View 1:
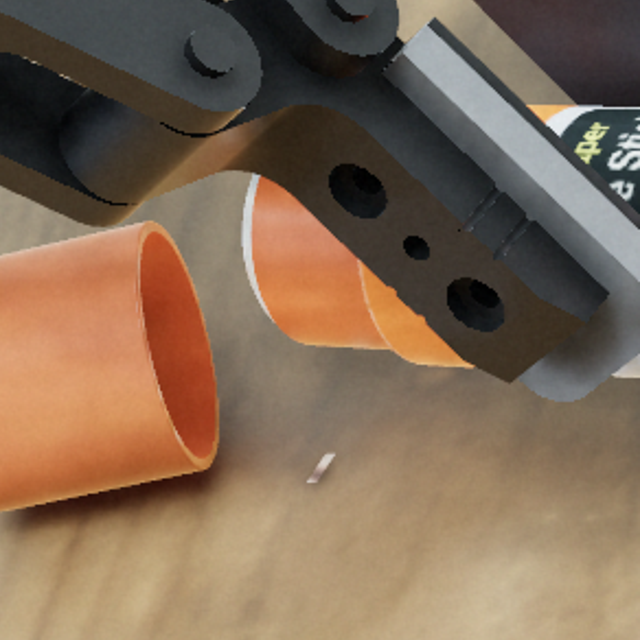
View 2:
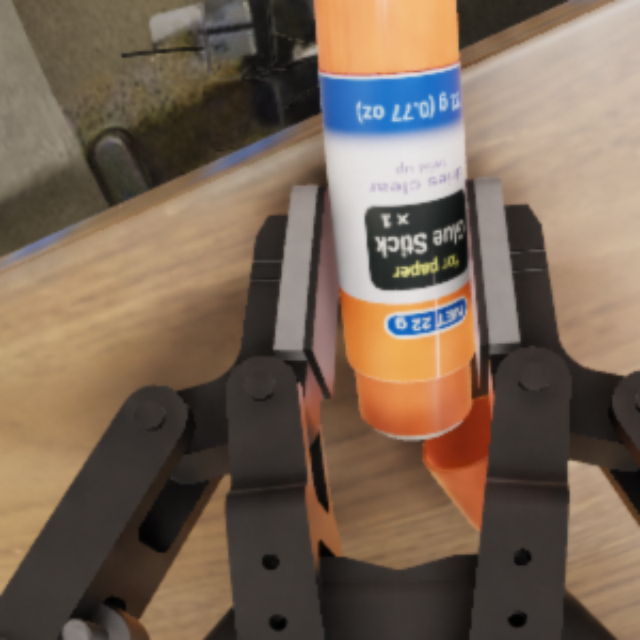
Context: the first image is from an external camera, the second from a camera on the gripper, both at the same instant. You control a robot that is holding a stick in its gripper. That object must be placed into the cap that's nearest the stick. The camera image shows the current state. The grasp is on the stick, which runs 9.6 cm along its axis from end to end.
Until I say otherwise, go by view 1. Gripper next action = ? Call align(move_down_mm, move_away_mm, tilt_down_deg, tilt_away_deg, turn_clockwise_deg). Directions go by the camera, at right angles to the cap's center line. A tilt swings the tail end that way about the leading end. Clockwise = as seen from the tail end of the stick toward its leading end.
align(9.4, -1.6, -13, 23, 0)
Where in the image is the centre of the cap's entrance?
(178, 344)
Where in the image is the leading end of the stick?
(298, 228)
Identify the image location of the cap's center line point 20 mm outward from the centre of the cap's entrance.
(357, 305)
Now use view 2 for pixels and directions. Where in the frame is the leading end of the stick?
(416, 413)
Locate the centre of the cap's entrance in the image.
(471, 431)
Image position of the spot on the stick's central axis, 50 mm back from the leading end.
(399, 205)
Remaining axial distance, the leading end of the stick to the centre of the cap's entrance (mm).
15.3 mm
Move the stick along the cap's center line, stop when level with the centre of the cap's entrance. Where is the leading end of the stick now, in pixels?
(449, 459)
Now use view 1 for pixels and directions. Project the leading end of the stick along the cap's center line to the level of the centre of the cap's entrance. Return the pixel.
(163, 258)
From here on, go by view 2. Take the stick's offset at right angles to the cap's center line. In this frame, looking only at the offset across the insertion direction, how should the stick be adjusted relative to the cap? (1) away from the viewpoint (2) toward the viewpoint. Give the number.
1
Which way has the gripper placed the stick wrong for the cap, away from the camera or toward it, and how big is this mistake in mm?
Toward the camera, 5.2 mm.
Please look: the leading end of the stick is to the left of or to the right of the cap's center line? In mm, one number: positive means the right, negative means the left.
-8.0
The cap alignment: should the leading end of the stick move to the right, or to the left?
Right
